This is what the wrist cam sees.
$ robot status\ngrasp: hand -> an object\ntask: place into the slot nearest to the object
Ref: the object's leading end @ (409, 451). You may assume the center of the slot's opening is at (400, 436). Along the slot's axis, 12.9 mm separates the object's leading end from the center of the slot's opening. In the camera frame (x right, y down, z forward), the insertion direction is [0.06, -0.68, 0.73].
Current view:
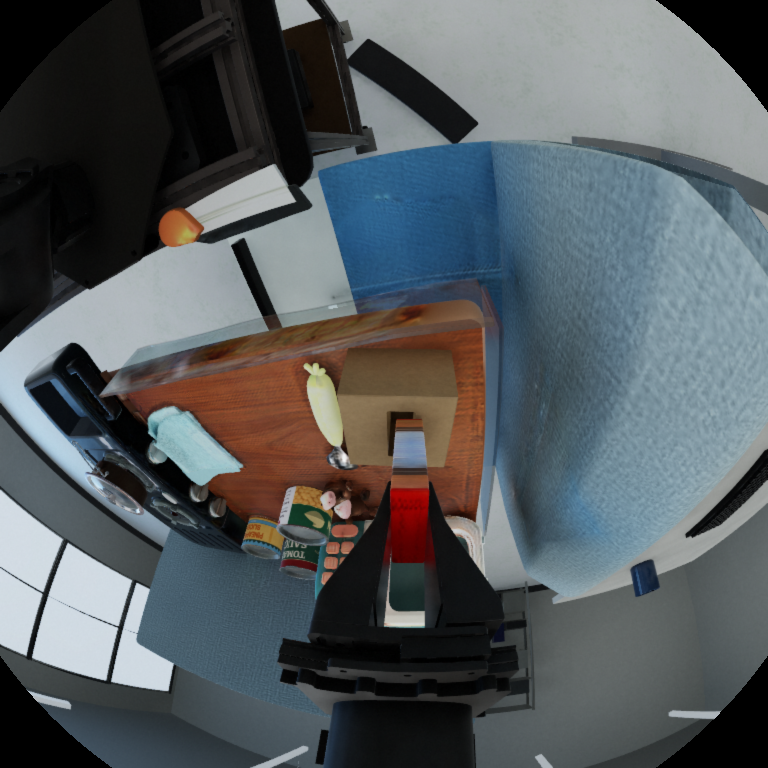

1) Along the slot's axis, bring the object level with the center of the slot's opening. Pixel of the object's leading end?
(409, 436)
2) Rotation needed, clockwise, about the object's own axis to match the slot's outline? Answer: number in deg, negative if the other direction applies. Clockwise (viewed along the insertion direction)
+1.5
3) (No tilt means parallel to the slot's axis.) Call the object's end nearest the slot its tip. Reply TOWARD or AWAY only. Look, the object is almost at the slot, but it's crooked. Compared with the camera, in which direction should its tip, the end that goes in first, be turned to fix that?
TOWARD
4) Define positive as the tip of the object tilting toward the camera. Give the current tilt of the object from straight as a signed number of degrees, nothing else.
-24.5
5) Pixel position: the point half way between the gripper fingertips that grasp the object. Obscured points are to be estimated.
(410, 489)
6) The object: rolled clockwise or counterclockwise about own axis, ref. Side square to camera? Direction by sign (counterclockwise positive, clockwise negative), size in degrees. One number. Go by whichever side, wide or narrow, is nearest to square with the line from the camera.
-0.7
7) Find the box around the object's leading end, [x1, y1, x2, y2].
[396, 418, 422, 481]
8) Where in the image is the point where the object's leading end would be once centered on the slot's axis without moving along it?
(400, 451)
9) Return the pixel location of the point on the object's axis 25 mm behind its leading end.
(409, 472)
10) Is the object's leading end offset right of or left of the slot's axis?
Right
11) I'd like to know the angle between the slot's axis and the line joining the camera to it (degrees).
51.9
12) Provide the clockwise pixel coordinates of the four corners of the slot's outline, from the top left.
(386, 411), (415, 412), (412, 457), (388, 456)
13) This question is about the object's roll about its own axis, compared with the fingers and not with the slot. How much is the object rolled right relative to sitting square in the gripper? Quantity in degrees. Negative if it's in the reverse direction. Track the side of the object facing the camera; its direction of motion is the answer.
-1.0
